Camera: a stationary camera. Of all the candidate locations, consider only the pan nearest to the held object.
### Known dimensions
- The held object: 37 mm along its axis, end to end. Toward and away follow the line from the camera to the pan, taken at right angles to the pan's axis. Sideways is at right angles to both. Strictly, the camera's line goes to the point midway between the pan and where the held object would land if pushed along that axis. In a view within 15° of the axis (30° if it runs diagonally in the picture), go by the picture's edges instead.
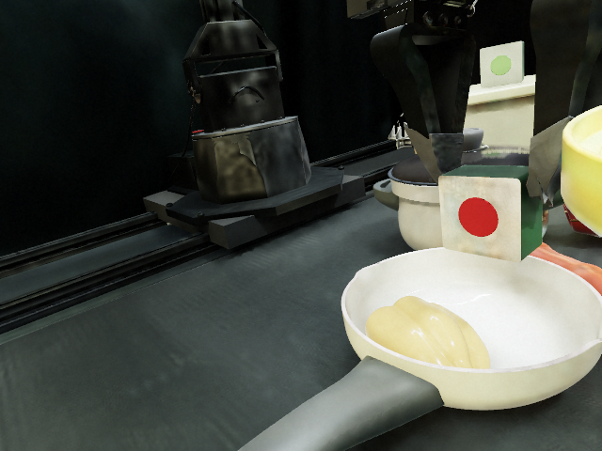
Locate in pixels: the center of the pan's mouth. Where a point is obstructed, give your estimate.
(459, 294)
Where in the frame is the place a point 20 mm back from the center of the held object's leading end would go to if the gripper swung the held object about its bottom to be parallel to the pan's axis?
(489, 207)
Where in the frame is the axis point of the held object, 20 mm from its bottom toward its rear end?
(489, 207)
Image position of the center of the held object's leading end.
(490, 247)
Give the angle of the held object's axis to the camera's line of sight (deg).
67
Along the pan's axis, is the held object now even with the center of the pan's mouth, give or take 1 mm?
No
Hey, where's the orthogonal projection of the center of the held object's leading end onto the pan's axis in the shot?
(457, 252)
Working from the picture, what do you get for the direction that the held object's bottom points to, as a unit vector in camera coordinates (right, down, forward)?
[0.17, 0.94, 0.30]
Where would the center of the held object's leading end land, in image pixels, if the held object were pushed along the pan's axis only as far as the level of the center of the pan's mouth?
(491, 290)
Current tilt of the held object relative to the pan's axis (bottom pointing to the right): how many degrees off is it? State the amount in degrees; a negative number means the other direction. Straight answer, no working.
0
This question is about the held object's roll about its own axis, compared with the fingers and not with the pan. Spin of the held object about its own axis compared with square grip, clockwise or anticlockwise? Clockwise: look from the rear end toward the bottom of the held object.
Anticlockwise
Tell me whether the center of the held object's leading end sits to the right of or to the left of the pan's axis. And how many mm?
15 mm right
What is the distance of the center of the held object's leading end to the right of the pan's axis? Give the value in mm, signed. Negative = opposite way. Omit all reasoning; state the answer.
+15
